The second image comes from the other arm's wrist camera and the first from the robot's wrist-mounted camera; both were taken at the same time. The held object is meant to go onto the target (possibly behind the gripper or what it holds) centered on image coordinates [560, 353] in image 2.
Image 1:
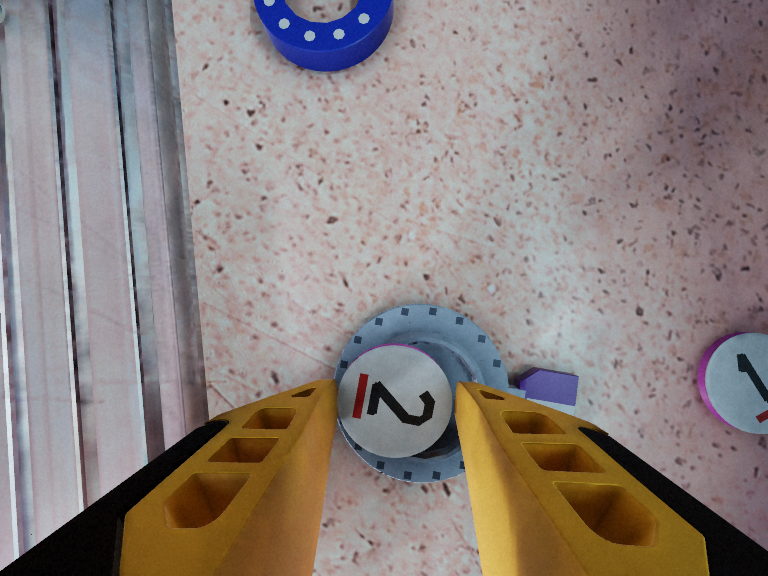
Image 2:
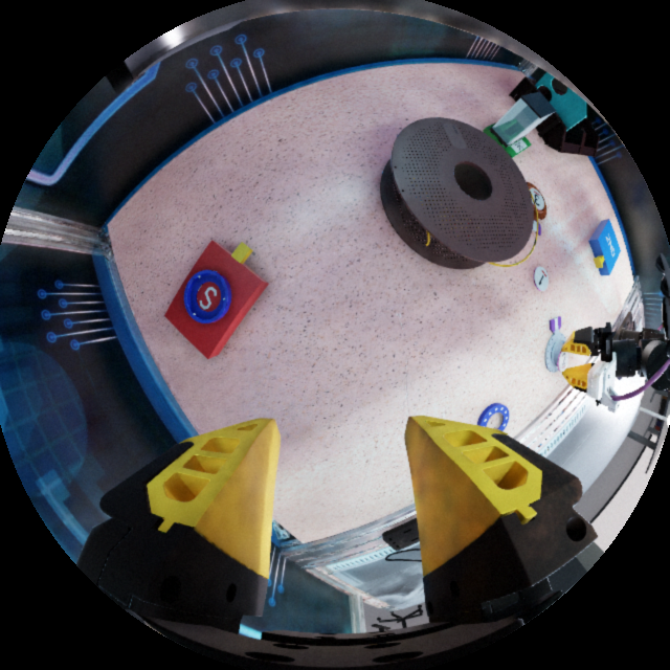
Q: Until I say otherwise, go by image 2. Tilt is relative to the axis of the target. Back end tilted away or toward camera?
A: away
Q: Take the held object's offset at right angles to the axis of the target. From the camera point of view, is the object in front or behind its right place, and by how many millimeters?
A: Behind, 4.0 mm
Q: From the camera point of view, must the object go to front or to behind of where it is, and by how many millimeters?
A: To front, 4.0 mm
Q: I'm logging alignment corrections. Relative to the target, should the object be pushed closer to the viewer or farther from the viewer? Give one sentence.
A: It should be pushed closer to the viewer.
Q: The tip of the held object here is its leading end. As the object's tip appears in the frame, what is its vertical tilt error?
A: Tip tilted down
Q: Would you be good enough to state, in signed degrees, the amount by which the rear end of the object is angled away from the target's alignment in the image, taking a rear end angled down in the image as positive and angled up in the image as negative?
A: -2.7°
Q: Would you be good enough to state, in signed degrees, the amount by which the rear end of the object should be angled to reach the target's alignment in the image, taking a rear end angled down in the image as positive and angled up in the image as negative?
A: +2.7°
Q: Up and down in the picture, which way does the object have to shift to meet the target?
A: Up
